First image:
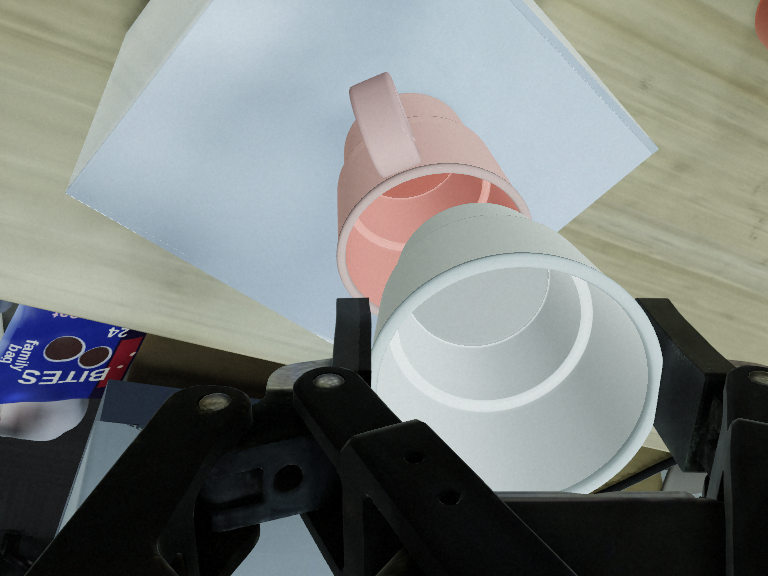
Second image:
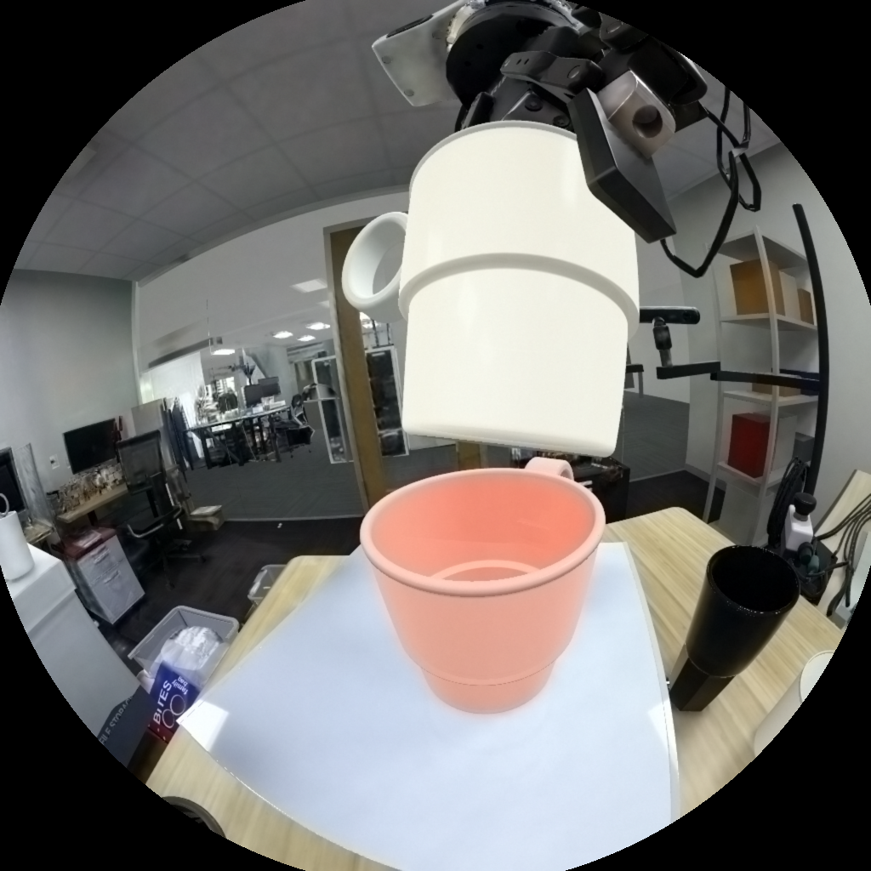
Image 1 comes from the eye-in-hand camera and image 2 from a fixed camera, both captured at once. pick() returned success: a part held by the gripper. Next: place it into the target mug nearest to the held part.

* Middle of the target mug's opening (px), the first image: (436, 253)
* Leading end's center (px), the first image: (475, 278)
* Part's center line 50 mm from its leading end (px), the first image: (501, 359)
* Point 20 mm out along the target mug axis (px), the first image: (448, 295)
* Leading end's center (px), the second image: (507, 446)
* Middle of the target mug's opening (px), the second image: (481, 508)
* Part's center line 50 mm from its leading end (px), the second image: (520, 251)
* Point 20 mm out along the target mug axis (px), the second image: (475, 431)
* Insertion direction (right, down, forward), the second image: [0.11, 0.97, 0.22]
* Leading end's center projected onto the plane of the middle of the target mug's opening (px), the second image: (510, 515)
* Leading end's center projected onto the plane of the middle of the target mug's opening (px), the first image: (462, 243)
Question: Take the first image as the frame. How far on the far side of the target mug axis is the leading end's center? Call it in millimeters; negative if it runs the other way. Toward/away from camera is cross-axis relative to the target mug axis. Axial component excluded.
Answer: -0.5
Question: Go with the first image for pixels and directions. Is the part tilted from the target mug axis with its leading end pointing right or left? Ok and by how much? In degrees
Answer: Right, 1°
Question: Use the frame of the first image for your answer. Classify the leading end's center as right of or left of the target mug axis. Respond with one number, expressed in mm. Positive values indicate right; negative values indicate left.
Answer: +8.7
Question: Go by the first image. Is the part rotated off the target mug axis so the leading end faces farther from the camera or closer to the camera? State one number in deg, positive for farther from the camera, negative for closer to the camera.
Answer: +19
